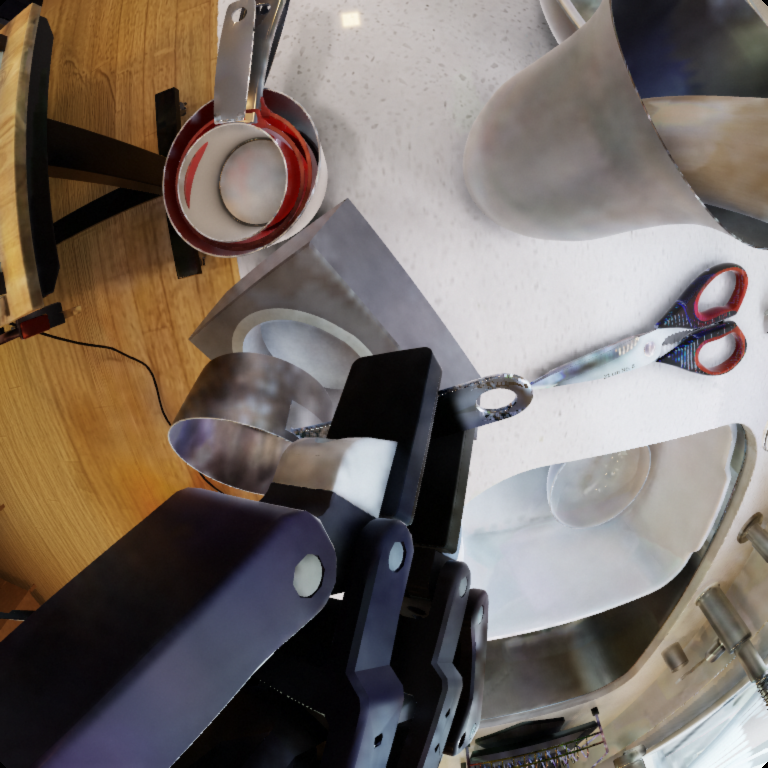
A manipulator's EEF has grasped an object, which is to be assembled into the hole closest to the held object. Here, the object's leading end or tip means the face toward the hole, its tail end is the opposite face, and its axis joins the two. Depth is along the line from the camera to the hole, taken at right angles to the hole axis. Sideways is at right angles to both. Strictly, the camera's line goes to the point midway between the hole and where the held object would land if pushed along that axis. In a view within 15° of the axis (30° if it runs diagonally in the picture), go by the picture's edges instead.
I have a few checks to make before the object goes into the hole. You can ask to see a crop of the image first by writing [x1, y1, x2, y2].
[180, 220, 470, 510]
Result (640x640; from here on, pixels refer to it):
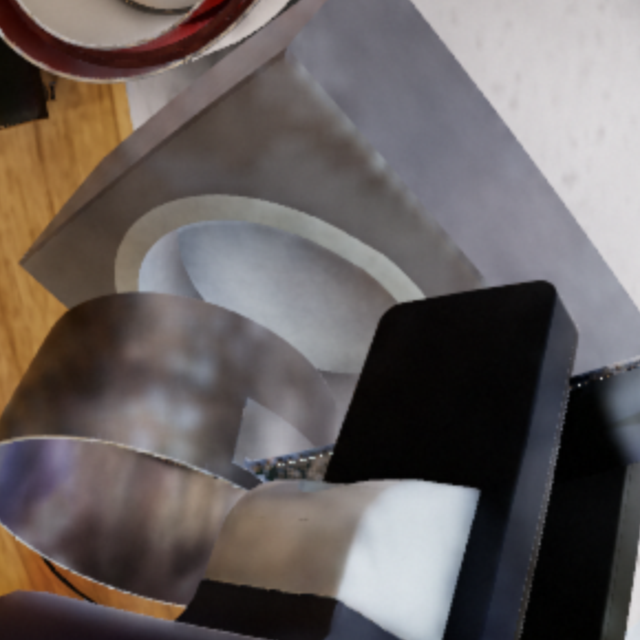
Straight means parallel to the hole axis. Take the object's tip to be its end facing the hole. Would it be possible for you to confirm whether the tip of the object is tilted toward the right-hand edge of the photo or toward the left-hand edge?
It is tilted toward the left-hand edge.
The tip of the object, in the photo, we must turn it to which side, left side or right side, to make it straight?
right
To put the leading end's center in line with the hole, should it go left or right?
right
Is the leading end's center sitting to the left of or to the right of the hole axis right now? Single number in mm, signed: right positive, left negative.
-9.3
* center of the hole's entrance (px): [276, 340]
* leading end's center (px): [189, 393]
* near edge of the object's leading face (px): [228, 303]
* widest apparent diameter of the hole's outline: 307 px
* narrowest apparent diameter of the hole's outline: 183 px
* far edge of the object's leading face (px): [161, 458]
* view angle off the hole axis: 54 degrees
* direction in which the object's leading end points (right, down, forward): [0.07, -0.78, 0.62]
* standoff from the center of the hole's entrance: 17.5 mm
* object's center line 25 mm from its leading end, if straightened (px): [125, 518]
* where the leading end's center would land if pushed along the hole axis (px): [229, 318]
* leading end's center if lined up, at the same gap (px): [239, 416]
